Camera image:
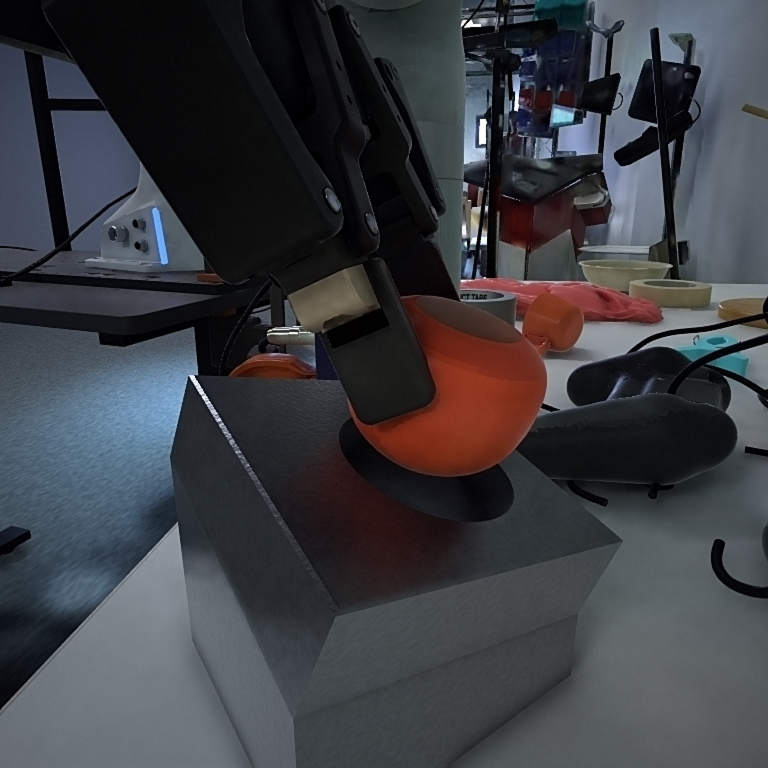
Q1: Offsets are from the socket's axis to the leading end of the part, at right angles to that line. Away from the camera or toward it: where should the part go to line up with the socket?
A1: Toward it
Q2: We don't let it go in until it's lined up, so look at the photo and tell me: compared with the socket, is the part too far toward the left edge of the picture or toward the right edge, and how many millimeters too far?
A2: Toward the left edge, 4.5 mm
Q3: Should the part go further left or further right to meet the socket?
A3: right
